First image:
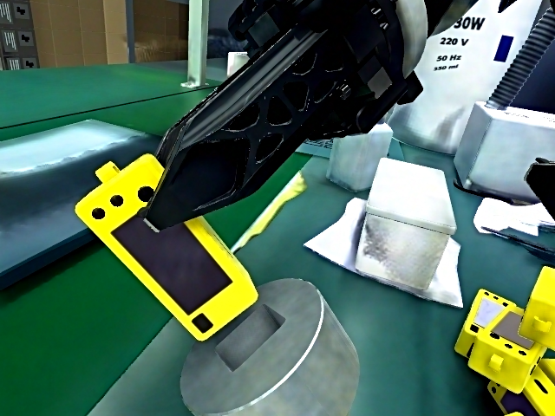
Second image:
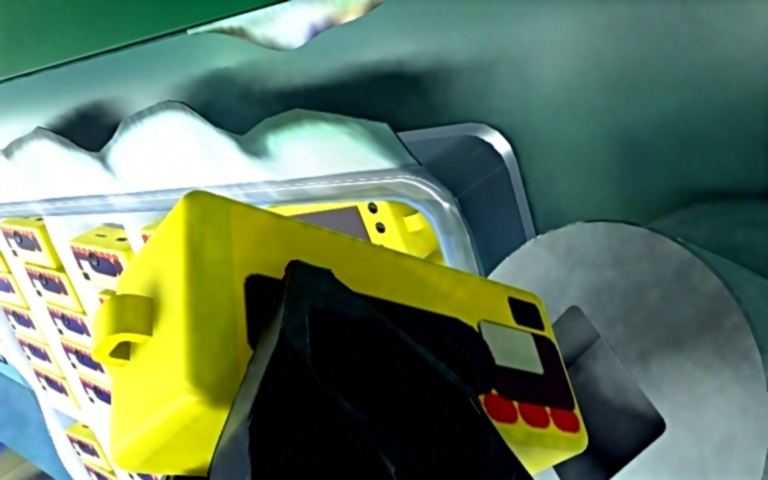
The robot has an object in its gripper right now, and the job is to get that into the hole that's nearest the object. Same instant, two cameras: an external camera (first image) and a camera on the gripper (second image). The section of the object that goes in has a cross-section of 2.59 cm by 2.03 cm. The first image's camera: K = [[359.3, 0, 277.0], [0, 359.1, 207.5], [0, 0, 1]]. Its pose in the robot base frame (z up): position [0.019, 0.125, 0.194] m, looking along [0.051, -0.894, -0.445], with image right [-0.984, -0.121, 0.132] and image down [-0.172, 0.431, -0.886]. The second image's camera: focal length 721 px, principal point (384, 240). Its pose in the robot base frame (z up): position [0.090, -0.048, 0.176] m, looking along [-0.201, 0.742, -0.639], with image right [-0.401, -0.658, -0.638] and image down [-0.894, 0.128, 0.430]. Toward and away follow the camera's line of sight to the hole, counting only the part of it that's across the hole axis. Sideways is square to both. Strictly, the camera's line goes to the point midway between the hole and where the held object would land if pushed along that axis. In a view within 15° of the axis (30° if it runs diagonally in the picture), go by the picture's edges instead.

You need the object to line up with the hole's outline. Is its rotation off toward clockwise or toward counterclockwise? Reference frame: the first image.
It's off toward clockwise.

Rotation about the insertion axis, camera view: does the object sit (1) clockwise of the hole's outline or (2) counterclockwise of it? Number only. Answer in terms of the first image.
1

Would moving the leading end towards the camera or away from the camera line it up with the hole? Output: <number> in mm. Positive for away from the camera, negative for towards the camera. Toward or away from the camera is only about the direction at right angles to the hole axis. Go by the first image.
0.1

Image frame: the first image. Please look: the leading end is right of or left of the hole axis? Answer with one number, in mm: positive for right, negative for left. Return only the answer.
-0.1

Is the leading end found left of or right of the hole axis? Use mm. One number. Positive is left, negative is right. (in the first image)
0.1

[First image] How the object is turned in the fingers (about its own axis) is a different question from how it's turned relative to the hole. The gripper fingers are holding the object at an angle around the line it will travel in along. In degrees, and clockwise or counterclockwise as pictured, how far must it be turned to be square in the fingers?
14 degrees, counterclockwise

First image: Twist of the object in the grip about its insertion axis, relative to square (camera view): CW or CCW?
CW

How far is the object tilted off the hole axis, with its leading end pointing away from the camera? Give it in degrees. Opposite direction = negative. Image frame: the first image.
1

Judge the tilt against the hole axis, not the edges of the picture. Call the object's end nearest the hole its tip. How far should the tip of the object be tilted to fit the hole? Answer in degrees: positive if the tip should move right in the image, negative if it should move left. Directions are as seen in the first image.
-3°

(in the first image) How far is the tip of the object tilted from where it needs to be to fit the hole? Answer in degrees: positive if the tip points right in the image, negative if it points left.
+3°

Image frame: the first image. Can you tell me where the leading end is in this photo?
(227, 307)

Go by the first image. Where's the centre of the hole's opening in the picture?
(249, 335)

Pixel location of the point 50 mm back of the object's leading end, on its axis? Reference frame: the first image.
(136, 203)

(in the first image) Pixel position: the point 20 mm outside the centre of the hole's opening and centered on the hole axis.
(220, 297)

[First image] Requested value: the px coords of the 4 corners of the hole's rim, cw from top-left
(213, 349), (263, 302), (287, 320), (231, 374)

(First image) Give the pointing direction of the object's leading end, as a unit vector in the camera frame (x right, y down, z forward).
[0.54, 0.77, 0.34]

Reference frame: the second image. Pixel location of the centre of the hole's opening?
(575, 400)

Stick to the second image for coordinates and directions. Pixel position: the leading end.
(520, 393)

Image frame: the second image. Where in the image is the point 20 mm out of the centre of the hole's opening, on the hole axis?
(499, 390)

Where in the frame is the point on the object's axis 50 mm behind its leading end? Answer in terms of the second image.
(234, 340)

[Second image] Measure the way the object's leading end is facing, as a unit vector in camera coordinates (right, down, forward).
[0.77, 0.25, 0.59]

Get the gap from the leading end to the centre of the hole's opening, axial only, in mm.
14.8 mm

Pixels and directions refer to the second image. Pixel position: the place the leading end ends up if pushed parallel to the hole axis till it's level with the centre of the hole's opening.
(575, 400)

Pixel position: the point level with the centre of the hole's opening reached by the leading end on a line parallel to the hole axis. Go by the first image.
(249, 335)
